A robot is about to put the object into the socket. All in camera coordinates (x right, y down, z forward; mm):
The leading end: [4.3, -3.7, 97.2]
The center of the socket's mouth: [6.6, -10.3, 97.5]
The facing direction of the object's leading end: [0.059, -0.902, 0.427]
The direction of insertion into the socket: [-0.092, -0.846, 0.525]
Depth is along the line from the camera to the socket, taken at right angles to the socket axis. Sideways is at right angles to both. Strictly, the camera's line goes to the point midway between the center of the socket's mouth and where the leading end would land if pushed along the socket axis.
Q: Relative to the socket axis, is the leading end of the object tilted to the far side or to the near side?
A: near side
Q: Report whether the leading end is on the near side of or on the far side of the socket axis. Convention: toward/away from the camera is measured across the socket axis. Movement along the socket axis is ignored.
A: far side
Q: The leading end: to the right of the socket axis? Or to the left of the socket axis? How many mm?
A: left, 3.2 mm
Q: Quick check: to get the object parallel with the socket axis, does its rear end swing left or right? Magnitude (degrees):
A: right, 9 deg
